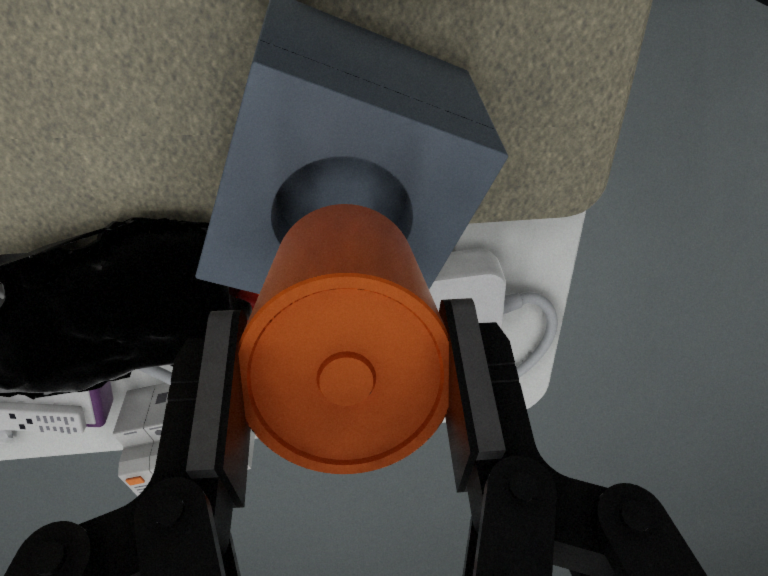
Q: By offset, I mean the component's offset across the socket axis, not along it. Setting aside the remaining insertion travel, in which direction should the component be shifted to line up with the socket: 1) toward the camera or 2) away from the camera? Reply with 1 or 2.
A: 1
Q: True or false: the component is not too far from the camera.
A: False
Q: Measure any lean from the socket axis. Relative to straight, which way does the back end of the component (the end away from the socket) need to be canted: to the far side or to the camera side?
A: Far side
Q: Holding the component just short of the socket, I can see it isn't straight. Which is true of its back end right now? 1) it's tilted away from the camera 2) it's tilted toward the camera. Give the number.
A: 2
